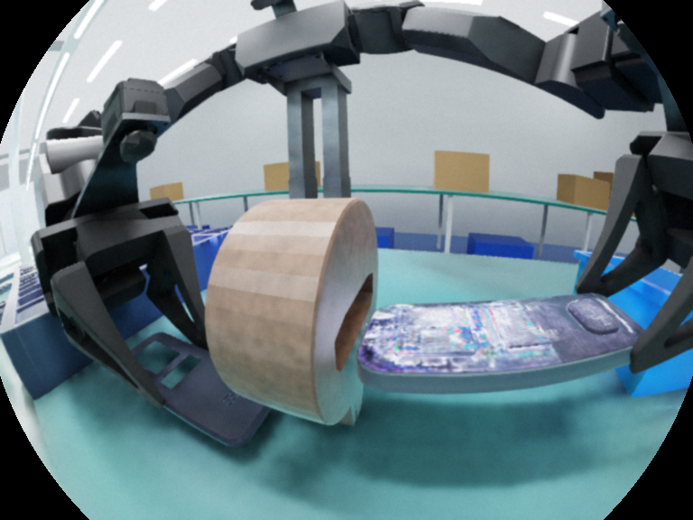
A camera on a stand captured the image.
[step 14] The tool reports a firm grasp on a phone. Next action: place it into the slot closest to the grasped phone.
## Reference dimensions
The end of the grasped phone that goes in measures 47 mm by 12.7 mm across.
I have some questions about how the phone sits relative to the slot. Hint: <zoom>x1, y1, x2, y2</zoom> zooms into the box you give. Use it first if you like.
<zoom>260, 120, 660, 520</zoom>
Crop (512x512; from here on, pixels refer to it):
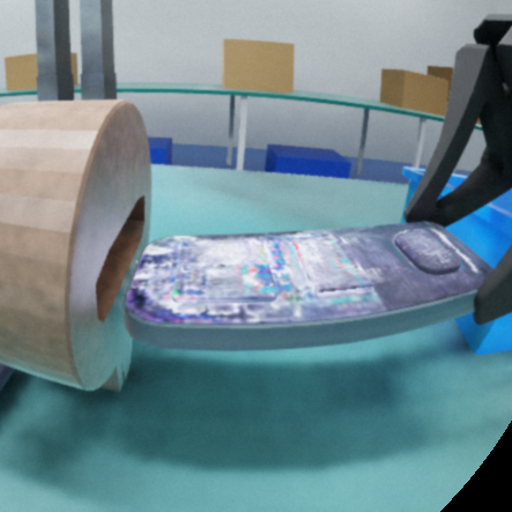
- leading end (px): (134, 282)
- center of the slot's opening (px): (126, 247)
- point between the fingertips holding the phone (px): (439, 263)
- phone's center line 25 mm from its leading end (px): (219, 283)
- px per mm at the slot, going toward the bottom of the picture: 3.5
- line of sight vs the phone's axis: 77 degrees
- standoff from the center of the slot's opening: 2.7 mm
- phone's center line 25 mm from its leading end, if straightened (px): (218, 291)
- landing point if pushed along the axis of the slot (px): (125, 281)
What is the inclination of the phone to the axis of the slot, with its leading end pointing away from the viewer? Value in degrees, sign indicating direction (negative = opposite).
2
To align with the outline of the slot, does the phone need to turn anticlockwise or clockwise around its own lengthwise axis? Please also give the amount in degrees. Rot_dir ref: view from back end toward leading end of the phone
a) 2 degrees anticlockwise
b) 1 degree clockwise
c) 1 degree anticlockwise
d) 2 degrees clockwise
a
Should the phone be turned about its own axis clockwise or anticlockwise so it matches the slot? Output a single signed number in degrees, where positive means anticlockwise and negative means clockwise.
2
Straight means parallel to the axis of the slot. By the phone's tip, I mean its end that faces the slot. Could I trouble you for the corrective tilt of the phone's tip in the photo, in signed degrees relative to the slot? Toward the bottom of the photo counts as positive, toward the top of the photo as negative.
-6°
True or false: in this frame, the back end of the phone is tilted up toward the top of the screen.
True
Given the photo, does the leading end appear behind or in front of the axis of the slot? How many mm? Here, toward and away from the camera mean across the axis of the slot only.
4.7 mm behind
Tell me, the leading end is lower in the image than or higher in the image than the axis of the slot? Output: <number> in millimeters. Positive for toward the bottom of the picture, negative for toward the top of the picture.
9.7
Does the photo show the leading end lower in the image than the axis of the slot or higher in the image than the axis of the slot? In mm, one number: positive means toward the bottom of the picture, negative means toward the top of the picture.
9.7
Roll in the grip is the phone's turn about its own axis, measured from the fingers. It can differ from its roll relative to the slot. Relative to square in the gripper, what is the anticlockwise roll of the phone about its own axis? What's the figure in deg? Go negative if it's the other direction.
-5
